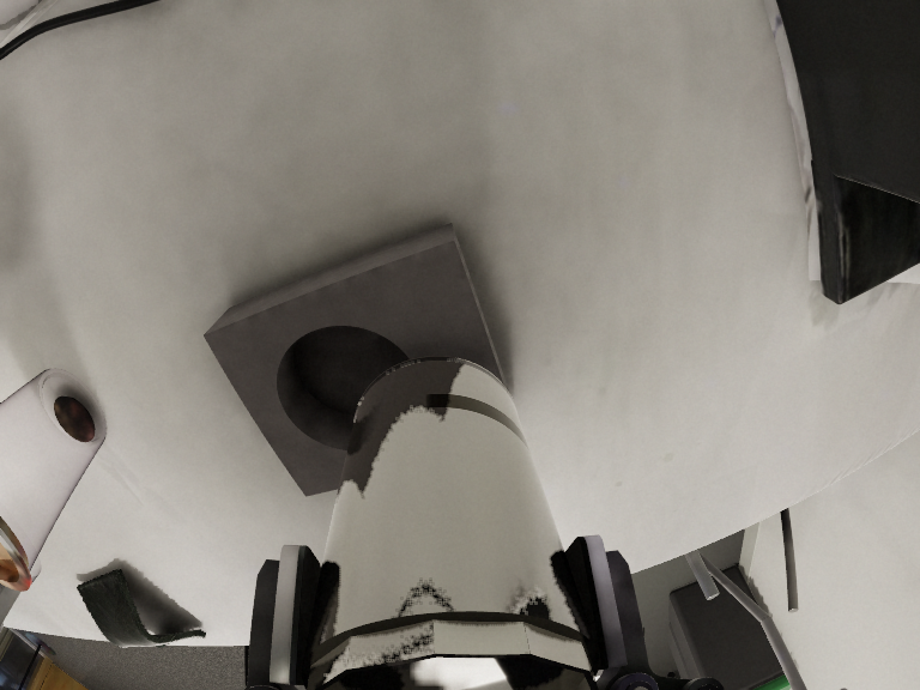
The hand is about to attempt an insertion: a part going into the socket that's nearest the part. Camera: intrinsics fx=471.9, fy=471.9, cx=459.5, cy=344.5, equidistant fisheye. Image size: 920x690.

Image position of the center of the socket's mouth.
(347, 393)

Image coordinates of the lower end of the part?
(436, 431)

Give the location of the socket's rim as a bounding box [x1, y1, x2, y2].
[276, 326, 421, 450]

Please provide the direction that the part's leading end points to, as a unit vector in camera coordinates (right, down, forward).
[-0.07, -0.37, 0.93]

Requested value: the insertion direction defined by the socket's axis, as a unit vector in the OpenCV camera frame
[-0.05, -0.45, 0.89]

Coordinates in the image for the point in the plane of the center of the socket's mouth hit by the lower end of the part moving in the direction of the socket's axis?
(435, 396)

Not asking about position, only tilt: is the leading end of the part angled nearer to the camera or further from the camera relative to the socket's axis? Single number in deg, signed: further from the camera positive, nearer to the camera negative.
5

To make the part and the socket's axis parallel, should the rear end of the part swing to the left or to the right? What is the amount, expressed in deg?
0 degrees

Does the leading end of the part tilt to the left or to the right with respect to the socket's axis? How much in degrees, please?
0 degrees
